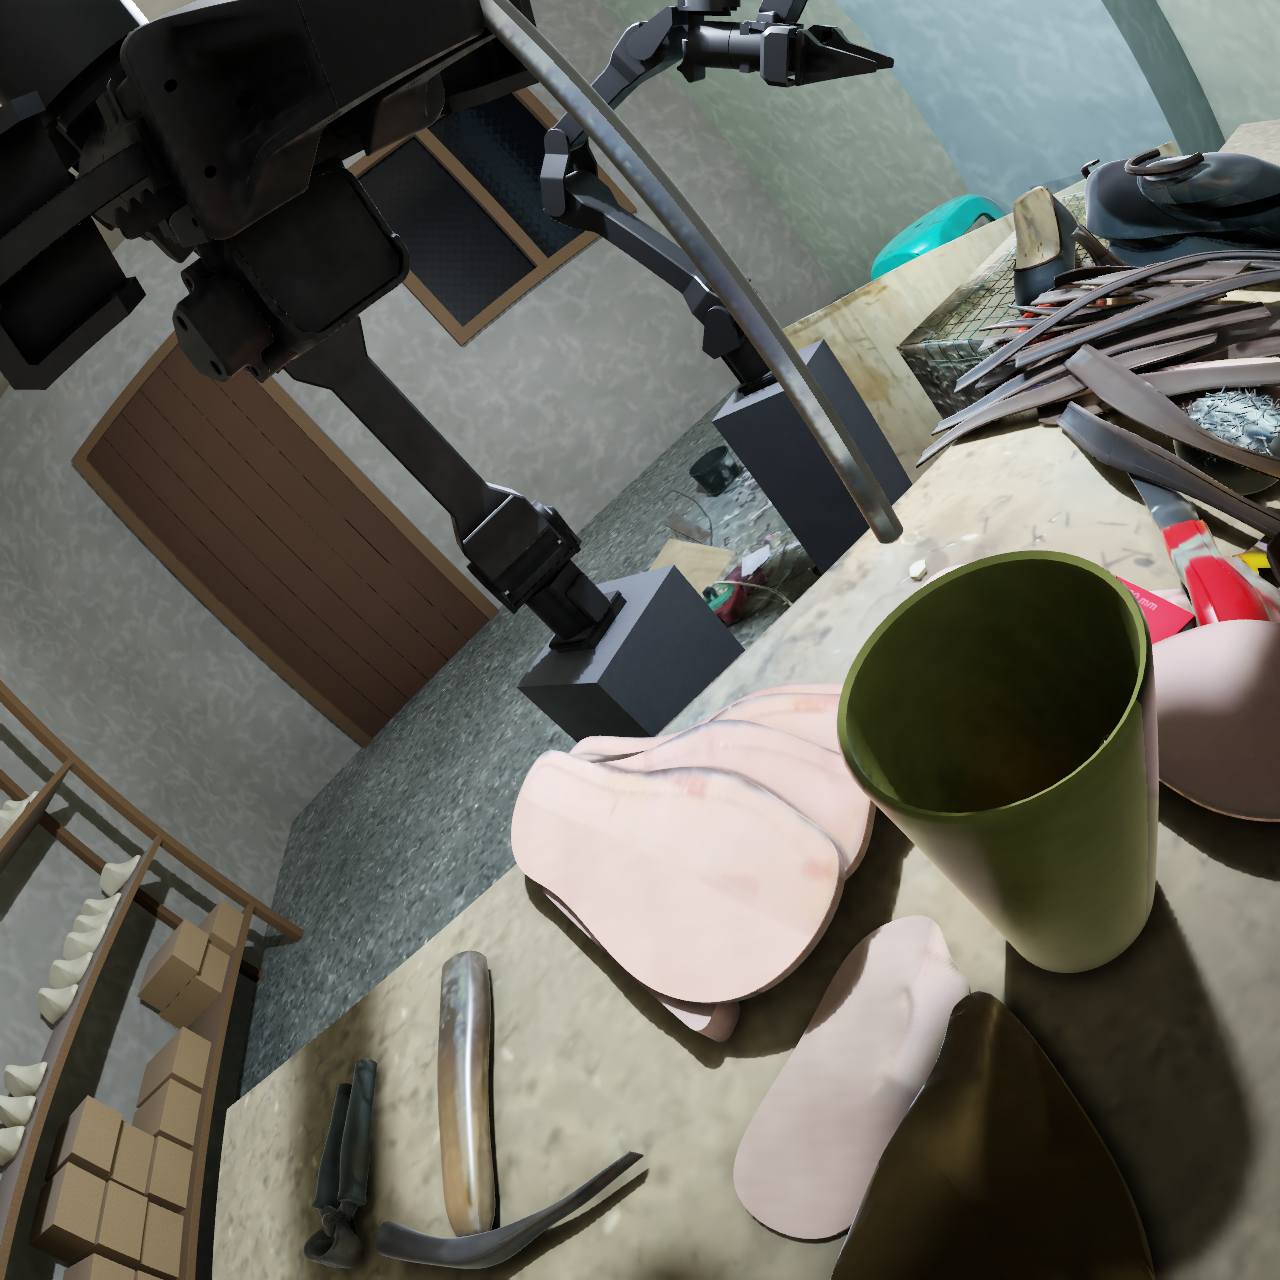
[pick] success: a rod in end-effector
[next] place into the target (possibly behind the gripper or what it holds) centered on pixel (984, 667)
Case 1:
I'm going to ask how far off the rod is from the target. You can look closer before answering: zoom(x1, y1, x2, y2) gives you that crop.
zoom(750, 340, 1280, 870)
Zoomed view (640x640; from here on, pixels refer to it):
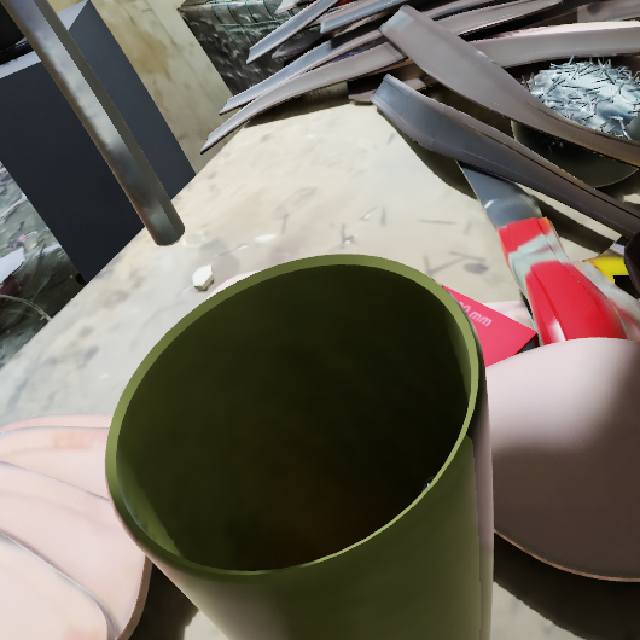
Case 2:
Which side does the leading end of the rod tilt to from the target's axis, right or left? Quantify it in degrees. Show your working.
Leading end at [171, 238]
30 mm back along its center line: [88, 98]
If it were straight, that would be at [86, 100]
The difference has a component of 3.0 px right
At about 6.14 px/mm, that's 3.0 / 6.14 = 0.5 mm
Its back end leans asin(0.5 / 30) = 1° that way, so its leading end points left
Answer: Left, 1 degree
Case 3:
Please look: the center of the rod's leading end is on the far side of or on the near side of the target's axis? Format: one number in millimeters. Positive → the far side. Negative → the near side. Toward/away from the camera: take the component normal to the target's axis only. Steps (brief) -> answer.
Leading end at [171, 238], target at [282, 395]
Gap along the axis ≈ 28.6 mm
Pushed straight in, it lands at [233, 348]
Its miss has a component of 65.0 px to the far side
Scale that way ≈ 3.6 px/mm
Offset = 65.0 / 3.6 = 18.1 mm
Answer: +18.1
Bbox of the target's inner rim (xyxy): [111, 259, 472, 568]
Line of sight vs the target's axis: 45 degrees
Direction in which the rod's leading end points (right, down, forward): [0.60, 0.67, 0.44]
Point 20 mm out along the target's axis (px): [243, 315]
